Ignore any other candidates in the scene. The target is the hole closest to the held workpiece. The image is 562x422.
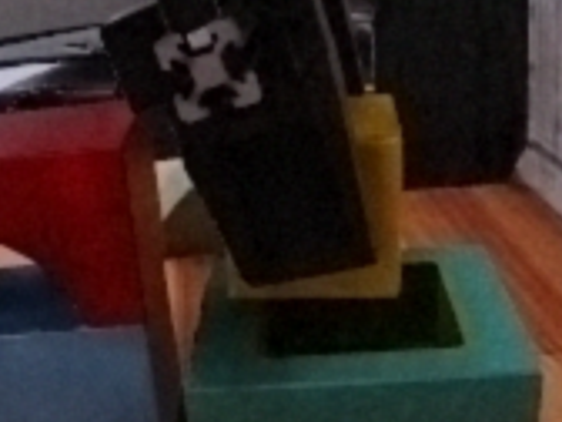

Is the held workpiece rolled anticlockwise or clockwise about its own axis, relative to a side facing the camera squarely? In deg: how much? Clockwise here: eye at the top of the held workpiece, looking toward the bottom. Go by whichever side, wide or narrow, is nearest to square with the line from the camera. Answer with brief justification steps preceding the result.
Across its bottom, its midline runs from (236, 266) to (395, 265)
Square to the camera, that would run from (236, 267) to (395, 263)
So it's rolled about 2° clockwise
Final answer: 2° clockwise
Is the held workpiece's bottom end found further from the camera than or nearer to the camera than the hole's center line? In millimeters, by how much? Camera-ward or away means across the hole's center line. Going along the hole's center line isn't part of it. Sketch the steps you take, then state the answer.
Bottom at (315, 265), hole at (354, 305)
Gap along the axis ≈ 3.0 mm
Pushed straight in, it lands at (316, 280)
Its miss has a component of 26.7 px further from the camera
Scale that way ≈ 2.44 px/mm
Offset = 26.7 / 2.44 = 10.9 mm
Final answer: 10.9 mm further
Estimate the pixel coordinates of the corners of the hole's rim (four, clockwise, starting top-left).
(262, 271), (436, 261), (466, 347), (255, 358)
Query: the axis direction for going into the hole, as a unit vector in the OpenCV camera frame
[0.09, 0.86, 0.50]
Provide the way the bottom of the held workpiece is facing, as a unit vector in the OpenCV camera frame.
[0.06, 0.86, 0.51]
